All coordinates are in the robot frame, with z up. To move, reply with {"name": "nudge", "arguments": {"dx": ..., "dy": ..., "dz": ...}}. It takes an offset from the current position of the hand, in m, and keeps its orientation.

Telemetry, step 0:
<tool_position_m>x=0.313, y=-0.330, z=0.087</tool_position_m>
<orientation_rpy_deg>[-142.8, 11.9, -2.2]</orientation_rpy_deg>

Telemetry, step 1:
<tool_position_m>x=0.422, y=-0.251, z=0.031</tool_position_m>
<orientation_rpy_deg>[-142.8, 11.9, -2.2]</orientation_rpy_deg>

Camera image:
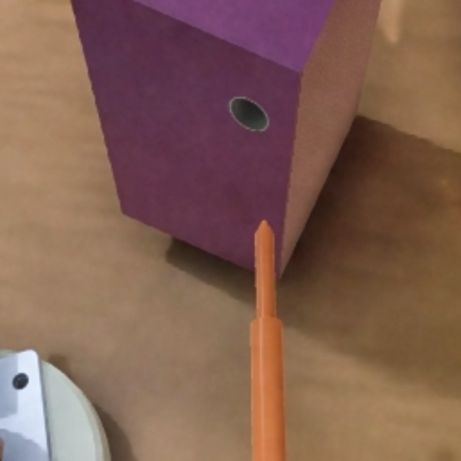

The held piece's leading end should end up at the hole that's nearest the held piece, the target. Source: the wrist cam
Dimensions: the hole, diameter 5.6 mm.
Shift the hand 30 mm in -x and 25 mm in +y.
{"name": "nudge", "arguments": {"dx": -0.030, "dy": 0.025, "dz": 0.000}}
